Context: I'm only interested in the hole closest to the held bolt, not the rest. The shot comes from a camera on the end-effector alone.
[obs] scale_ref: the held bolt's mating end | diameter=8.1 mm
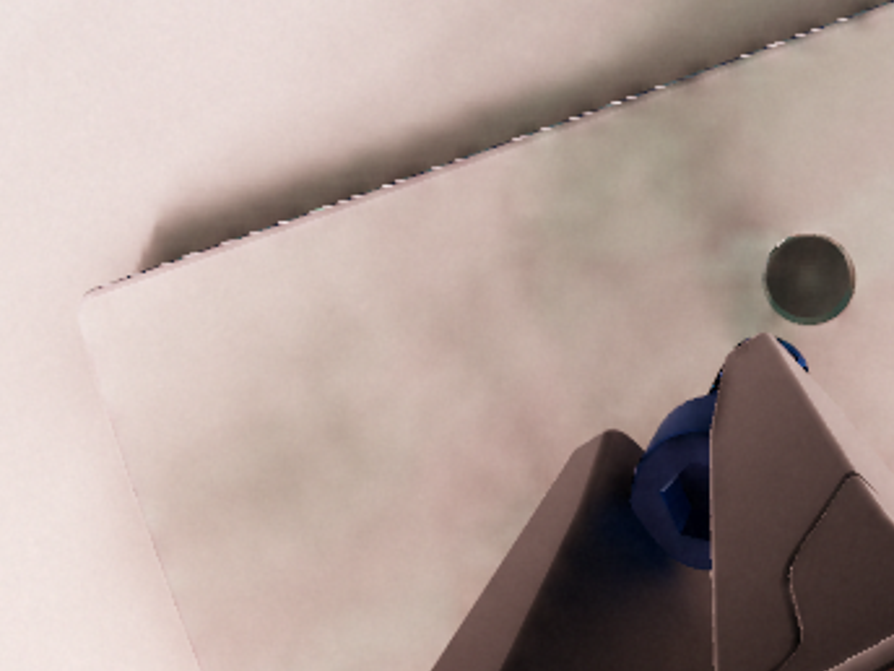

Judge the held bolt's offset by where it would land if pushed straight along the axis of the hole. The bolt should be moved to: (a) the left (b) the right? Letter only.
b
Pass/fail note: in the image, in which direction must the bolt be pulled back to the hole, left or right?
Right
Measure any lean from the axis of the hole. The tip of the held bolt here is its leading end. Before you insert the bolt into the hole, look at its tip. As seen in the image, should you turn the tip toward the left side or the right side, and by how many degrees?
The left side, 8.4 degrees
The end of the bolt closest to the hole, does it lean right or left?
It leans right.
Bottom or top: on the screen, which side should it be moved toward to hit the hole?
top
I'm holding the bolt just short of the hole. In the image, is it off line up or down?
down
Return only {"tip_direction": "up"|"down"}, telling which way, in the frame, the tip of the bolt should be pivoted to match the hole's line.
{"tip_direction": "down"}
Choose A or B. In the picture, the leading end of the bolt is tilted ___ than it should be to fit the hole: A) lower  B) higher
B
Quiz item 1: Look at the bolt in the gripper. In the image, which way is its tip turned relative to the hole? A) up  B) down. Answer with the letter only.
A
